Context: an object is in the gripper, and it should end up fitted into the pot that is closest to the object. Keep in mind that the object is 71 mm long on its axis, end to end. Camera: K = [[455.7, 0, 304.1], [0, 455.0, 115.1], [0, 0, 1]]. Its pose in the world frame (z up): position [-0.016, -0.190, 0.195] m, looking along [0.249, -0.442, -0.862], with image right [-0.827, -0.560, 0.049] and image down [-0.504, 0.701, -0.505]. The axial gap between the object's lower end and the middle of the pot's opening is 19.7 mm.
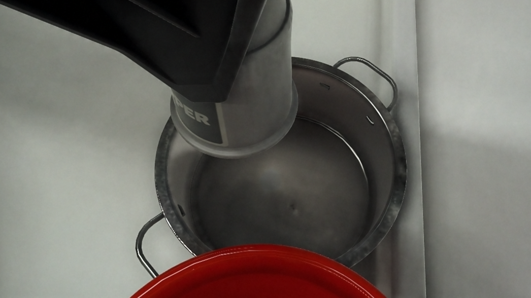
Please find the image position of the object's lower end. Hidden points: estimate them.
(235, 103)
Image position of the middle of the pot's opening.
(282, 155)
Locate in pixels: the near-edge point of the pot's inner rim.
(294, 274)
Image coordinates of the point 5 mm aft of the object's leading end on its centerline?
(234, 95)
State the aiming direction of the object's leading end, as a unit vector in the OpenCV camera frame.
[-0.06, 0.50, 0.86]
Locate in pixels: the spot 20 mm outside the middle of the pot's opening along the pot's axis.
(282, 131)
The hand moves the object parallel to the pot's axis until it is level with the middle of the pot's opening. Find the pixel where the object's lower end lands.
(239, 128)
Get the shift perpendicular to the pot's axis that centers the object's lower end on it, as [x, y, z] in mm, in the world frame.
[-21.2, -0.4, 0.0]
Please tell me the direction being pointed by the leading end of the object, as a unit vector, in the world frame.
[0.01, 0.00, -1.00]
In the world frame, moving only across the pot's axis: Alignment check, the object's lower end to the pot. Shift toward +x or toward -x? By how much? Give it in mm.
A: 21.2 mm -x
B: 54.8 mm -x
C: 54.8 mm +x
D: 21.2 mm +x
A
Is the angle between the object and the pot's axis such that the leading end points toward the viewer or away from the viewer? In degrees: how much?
0.4° away
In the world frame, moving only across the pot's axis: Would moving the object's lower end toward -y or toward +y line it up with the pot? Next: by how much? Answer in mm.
0.4 mm -y
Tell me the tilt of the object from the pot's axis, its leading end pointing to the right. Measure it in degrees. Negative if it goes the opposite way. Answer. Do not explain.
-0.4
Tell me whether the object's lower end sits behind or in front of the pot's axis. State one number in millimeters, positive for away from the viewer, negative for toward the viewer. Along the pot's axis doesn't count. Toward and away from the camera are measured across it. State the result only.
13.6
